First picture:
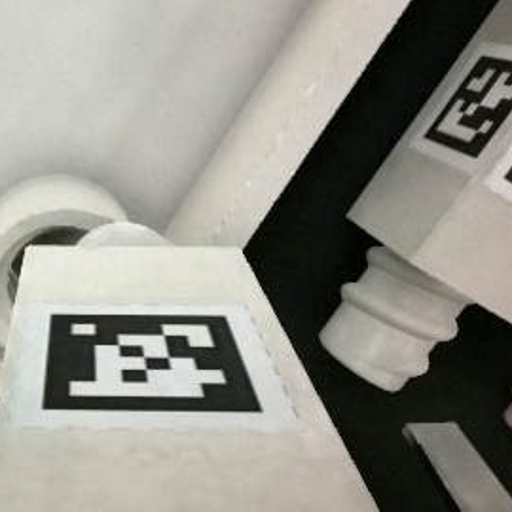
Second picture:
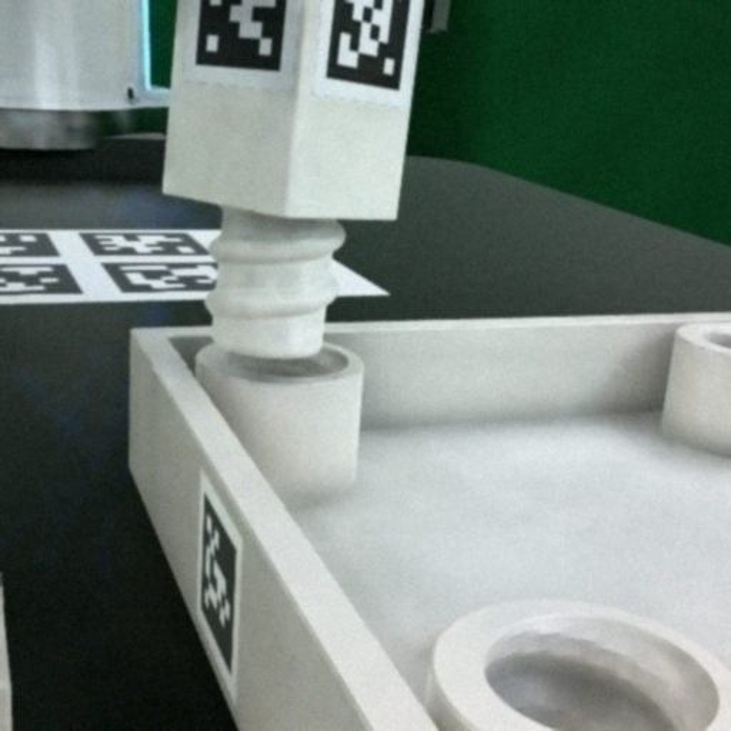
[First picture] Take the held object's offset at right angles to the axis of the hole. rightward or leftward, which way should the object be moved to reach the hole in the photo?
leftward
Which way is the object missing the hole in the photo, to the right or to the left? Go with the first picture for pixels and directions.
It's missing it to the right.
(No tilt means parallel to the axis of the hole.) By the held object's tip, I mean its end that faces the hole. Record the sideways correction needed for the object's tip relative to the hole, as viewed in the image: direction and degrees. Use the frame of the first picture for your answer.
Left, 6°
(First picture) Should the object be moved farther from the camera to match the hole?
Yes
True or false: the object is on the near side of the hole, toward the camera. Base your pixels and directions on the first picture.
True
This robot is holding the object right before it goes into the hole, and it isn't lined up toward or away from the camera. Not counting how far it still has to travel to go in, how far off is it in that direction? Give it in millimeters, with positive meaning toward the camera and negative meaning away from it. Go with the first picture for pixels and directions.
+1.4 mm
